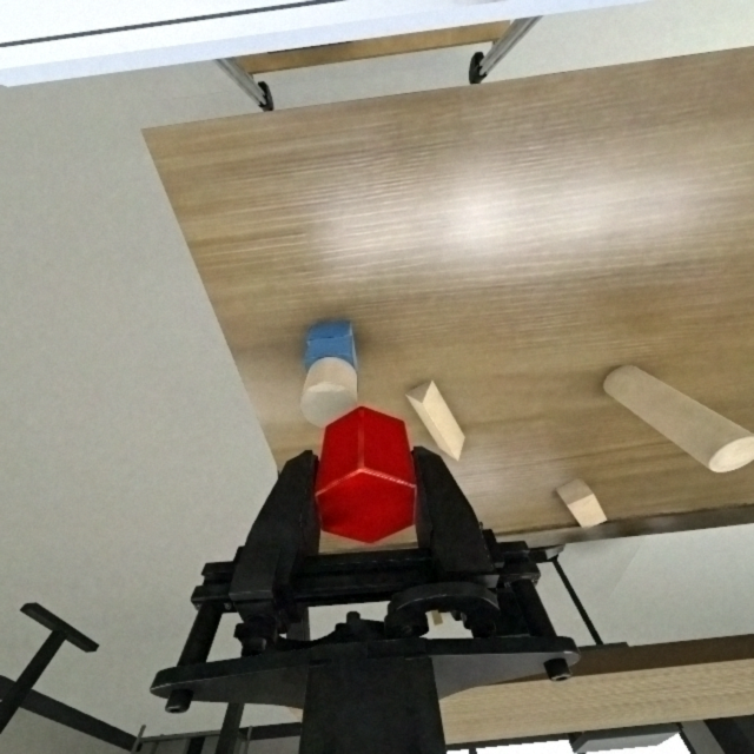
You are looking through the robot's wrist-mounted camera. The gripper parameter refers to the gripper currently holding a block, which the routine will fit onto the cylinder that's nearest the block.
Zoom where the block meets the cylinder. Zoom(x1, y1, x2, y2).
zoom(290, 320, 480, 510)
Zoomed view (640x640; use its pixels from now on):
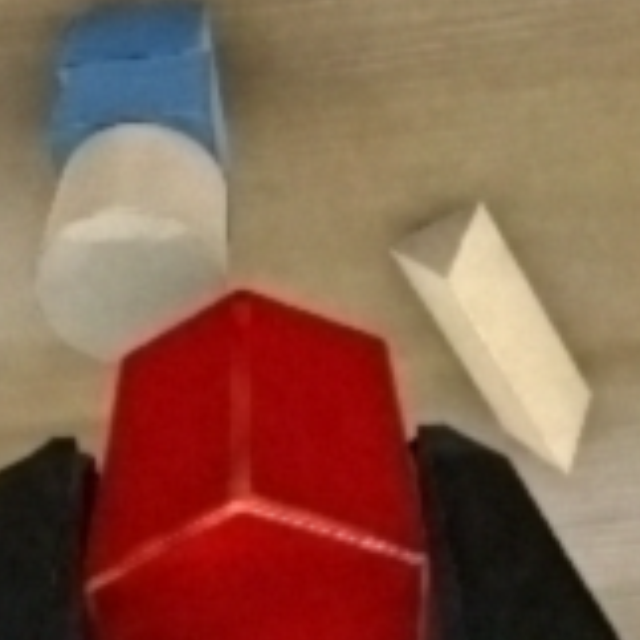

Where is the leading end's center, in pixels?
(257,405)

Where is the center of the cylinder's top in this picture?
(128,291)

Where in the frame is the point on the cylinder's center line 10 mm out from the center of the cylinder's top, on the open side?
(122,332)

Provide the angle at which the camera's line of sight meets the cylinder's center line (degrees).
36.4

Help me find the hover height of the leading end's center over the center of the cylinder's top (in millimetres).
13.8

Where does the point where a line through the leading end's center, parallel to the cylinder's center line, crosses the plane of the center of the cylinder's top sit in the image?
(256,345)

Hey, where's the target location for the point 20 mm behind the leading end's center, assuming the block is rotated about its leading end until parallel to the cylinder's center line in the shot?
(258,512)

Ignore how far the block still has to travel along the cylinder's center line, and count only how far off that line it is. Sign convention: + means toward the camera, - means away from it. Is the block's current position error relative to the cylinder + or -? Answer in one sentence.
The error is -.

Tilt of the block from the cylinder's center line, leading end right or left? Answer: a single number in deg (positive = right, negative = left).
0.7

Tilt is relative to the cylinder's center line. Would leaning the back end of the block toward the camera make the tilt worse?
Yes

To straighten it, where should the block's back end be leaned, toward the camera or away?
It should be leaned away from the camera.
